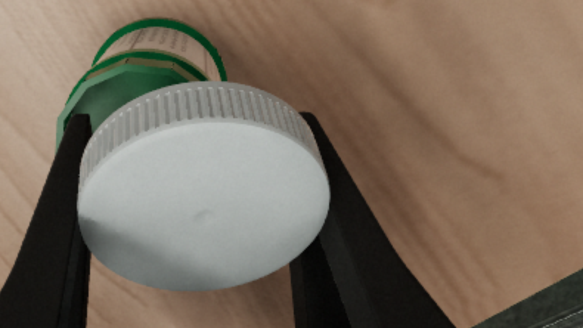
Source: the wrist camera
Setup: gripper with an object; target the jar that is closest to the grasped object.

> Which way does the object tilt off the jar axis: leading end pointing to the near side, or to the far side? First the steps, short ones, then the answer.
Leading end at [200, 176]
10 mm back along its center line: [206, 222]
If it were straight, that would be at [200, 203]
The difference has a component of 20.7 px to the far side
At about 5.82 px/mm, that's 20.7 / 5.82 = 3.6 mm
Its back end leans asin(3.6 / 10) = 21° that way, so its leading end points to the near side
=> near side
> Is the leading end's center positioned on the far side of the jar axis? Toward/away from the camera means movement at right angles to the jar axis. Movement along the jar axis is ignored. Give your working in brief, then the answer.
Leading end at [200, 176], jar at [140, 149]
Gap along the axis ≈ 16.0 mm
Pushed straight on, it lands at [200, 142]
Its miss has a component of 14.5 px to the near side
Scale that way ≈ 4.68 px/mm
Offset = 14.5 / 4.68 = 3.1 mm
=> no
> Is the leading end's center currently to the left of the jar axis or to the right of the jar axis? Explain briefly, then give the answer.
Leading end at [200, 176], jar at [140, 149]
Gap along the axis ≈ 16.0 mm
Pushed straight on, it lands at [200, 142]
Its miss has a component of 58.7 px right
Scale that way ≈ 4.98 px/mm
Offset = 58.7 / 4.98 = 11.8 mm
=> right
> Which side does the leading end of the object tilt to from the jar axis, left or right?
left
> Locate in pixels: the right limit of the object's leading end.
[314, 179]
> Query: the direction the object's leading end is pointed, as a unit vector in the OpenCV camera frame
[-0.09, -0.58, 0.81]
